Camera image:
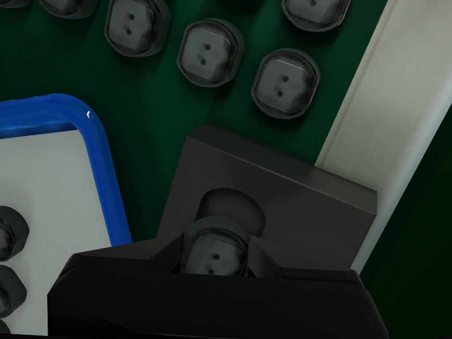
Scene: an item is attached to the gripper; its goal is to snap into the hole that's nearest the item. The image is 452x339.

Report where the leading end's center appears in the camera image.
(214, 248)
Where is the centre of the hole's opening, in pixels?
(228, 224)
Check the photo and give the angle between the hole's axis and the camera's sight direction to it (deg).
29°
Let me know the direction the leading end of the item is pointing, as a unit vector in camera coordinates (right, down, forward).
[0.01, -0.26, 0.97]
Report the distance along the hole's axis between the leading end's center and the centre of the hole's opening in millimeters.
19 mm
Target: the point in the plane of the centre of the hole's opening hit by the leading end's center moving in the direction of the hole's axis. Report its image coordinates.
(228, 228)
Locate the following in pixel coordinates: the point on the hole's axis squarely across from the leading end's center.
(215, 244)
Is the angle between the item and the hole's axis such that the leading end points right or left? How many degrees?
Left, 15°
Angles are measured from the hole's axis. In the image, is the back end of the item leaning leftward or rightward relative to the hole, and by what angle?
Rightward, 15°
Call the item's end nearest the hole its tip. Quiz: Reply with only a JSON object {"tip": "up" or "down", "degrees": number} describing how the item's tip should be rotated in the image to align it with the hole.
{"tip": "up", "degrees": 4}
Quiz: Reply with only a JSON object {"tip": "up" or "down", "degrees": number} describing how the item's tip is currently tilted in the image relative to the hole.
{"tip": "down", "degrees": 4}
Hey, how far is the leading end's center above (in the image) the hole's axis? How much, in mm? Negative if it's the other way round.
-2
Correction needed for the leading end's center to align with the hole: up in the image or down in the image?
Up
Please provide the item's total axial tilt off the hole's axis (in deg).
16°
